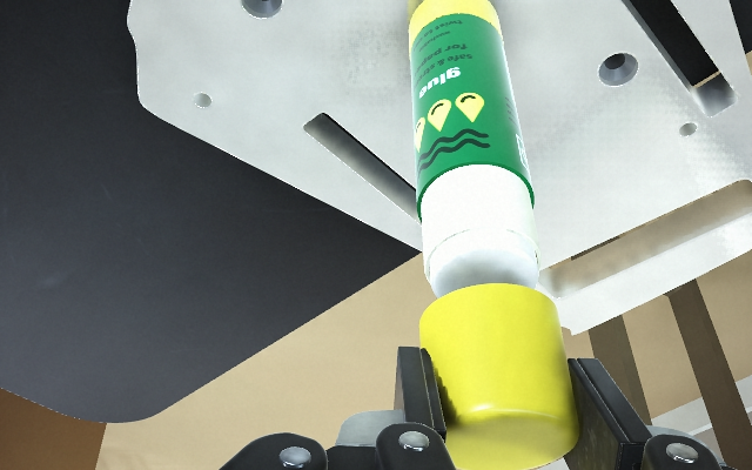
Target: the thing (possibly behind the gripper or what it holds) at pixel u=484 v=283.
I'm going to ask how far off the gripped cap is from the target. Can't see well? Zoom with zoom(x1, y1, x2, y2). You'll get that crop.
zoom(370, 190, 650, 470)
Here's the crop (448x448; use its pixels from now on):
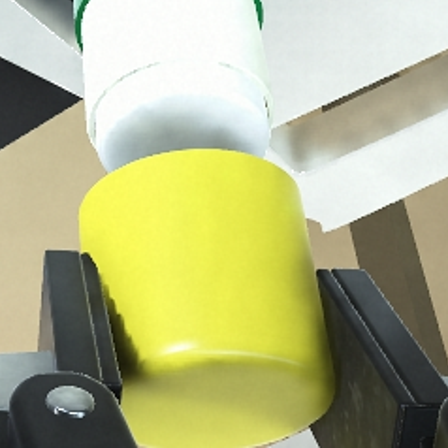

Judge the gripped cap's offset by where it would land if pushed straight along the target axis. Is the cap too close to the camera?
No.

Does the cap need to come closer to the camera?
Yes.

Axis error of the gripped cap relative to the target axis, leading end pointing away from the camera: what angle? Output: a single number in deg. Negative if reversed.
-5.3
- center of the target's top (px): (183, 149)
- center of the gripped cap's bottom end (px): (189, 211)
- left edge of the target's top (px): (97, 158)
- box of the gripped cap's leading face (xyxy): [79, 147, 301, 266]
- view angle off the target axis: 49.9°
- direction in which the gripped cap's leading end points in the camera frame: [-0.01, -0.78, 0.63]
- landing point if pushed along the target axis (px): (184, 173)
